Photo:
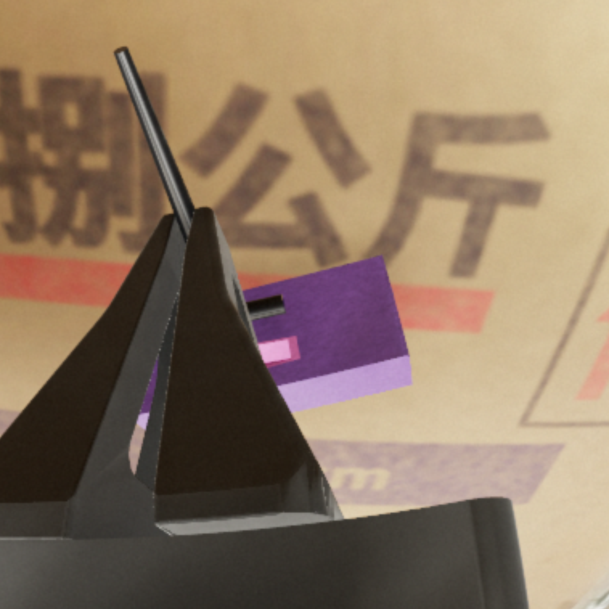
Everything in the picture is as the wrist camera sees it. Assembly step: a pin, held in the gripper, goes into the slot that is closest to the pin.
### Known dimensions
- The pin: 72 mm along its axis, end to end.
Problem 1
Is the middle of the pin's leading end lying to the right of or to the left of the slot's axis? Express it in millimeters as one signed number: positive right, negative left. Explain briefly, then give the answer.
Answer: Leading end at (228, 323), slot at (237, 361)
Gap along the axis ≈ 24.6 mm
Pushed straight in, it lands at (254, 362)
Its miss has a component of 16.8 px right
Scale that way ≈ 3.59 px/mm
Offset = 16.8 / 3.59 = 4.7 mm
So: 4.7

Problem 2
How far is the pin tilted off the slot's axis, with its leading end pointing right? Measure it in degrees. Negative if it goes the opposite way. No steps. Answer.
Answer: -1

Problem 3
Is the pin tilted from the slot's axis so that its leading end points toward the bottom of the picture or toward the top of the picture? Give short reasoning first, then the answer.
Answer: Leading end at (228, 323)
50 mm back along its center line: (160, 151)
If it were straight, that would be at (151, 200)
The difference has a component of 54.4 px toward the top of the picture
At about 4.06 px/mm, that's 54.4 / 4.06 = 13.4 mm
Its back end leans asin(13.4 / 50) = 16° that way, so its leading end points toward the bottom of the picture
So: Down

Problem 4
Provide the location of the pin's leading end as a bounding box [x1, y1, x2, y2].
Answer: [173, 304, 286, 341]

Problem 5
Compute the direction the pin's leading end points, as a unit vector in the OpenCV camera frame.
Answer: [0.30, 0.74, 0.61]

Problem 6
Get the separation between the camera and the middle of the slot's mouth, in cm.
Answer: 18.3 cm
